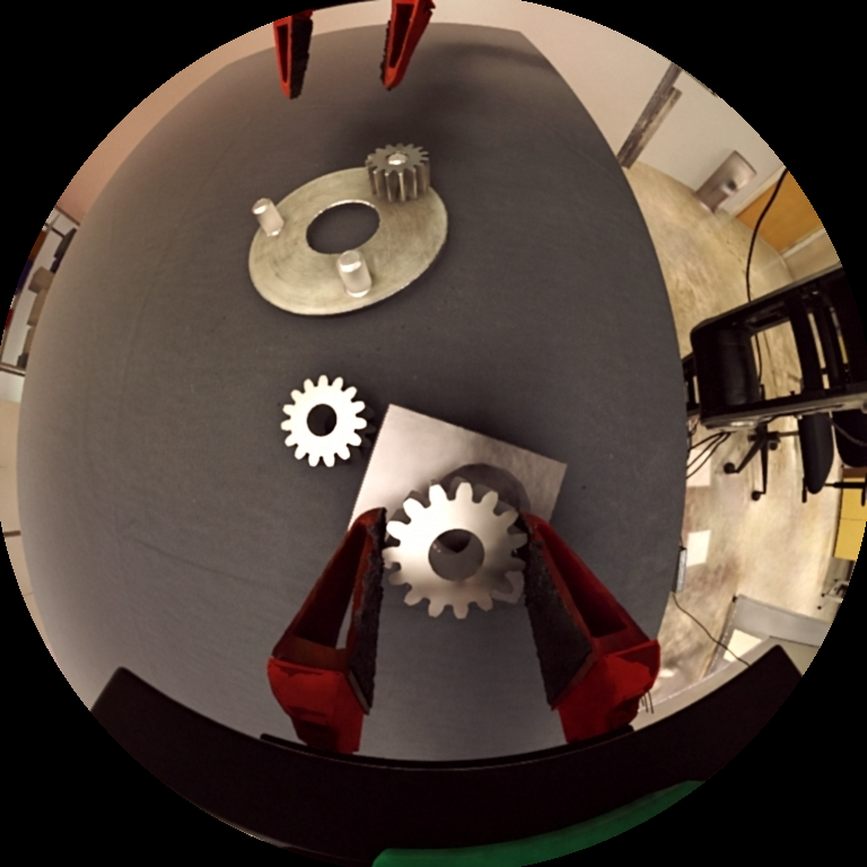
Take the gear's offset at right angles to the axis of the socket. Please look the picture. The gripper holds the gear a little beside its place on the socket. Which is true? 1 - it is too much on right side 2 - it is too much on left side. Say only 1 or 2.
2
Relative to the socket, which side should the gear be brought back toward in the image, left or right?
Right
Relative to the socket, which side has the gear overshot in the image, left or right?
Left
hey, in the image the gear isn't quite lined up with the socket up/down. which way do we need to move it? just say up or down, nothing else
up
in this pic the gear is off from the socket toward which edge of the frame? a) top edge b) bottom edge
b
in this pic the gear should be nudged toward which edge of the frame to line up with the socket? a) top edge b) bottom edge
a
